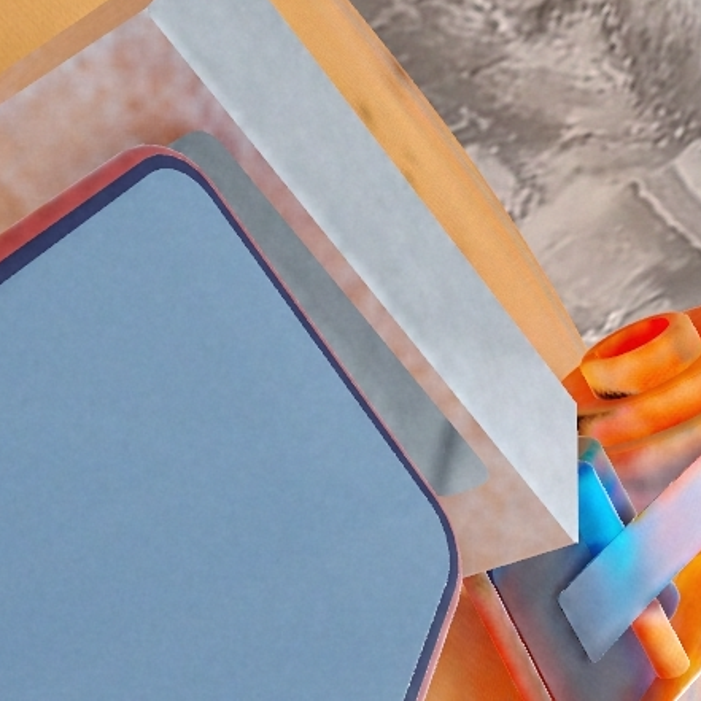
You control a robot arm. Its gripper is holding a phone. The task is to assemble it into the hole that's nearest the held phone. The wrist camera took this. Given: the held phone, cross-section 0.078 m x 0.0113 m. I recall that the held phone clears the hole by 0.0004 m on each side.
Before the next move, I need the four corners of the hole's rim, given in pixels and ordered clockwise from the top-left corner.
[145, 158], [205, 123], [497, 479], [436, 500]

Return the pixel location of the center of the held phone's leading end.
[304, 349]

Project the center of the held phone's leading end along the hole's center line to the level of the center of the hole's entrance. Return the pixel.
[319, 301]

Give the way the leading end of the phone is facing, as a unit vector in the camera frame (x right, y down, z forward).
[0.34, -0.31, 0.89]

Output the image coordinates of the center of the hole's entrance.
[330, 327]

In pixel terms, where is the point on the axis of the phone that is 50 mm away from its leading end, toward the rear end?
[123, 599]

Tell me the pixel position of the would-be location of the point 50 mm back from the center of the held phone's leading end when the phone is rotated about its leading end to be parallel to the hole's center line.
[203, 670]

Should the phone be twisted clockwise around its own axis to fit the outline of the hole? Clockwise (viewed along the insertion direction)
Yes

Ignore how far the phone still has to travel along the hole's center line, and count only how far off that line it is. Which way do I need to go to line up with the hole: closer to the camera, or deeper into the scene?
Deeper into the scene.

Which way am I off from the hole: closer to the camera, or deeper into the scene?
Closer to the camera.

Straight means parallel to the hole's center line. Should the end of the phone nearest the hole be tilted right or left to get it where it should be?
left

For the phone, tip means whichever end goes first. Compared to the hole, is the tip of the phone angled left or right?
Right.

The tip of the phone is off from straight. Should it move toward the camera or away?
toward

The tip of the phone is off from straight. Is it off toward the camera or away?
away

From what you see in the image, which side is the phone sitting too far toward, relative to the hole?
The left

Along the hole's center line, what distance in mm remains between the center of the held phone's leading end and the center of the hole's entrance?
11.0 mm

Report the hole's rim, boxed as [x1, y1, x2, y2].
[145, 123, 497, 500]
